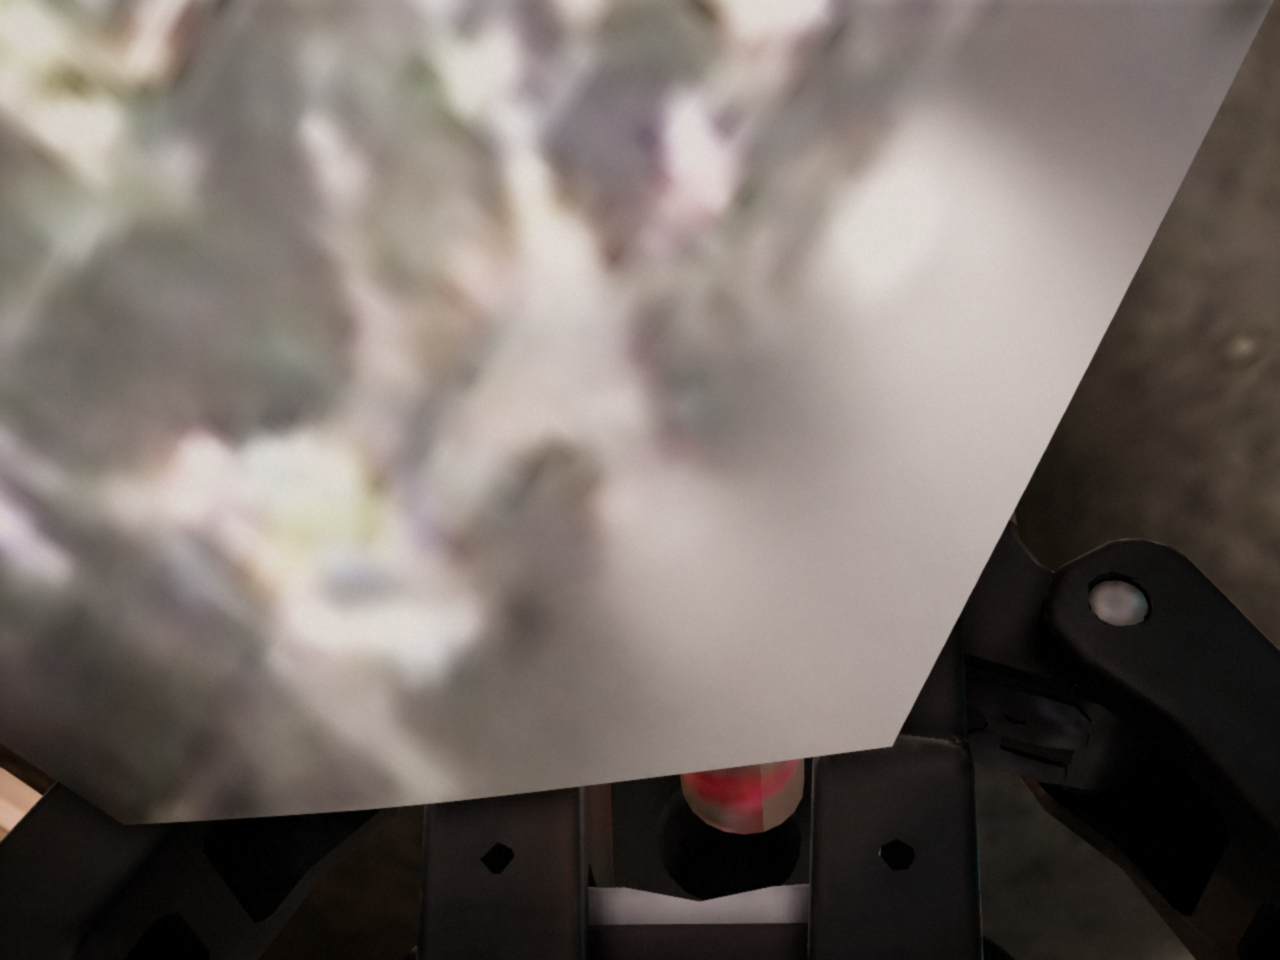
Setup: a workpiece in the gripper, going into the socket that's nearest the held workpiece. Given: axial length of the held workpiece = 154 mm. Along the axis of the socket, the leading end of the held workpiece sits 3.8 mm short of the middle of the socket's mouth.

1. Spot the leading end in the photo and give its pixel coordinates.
(742, 780)
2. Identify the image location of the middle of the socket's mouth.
(728, 836)
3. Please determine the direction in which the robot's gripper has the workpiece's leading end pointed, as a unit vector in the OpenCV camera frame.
[0.10, 0.67, 0.74]
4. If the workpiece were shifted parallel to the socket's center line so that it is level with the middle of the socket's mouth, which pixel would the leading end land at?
(743, 790)
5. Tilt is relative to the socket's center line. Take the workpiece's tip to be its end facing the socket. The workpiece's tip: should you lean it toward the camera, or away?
away
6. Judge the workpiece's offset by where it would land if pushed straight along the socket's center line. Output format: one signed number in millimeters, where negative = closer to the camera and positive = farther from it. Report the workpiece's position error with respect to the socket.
7.2
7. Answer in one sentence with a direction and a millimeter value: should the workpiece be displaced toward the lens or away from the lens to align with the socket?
It should be displaced 7.2 mm toward the lens.
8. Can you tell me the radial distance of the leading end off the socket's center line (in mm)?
8.0 mm
